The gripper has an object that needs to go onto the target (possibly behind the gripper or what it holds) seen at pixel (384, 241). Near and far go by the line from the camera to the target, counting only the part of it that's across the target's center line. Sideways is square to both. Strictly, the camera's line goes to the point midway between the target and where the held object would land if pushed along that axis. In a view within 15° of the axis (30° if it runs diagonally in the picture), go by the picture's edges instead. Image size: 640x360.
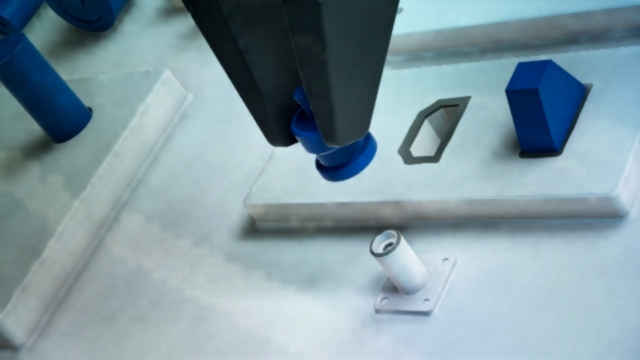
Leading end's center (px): x=349, y=159
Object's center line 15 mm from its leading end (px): x=315, y=112
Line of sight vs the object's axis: 57 degrees
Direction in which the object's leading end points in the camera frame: [0.50, 0.67, 0.55]
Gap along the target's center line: 26.2 mm
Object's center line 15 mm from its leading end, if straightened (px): x=316, y=113
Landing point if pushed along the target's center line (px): x=404, y=234
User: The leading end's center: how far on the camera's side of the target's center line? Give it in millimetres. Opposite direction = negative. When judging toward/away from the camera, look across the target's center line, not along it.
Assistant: 2.4
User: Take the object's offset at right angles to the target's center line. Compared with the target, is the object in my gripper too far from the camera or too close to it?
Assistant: It's too close to the camera.
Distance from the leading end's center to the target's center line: 5.4 mm
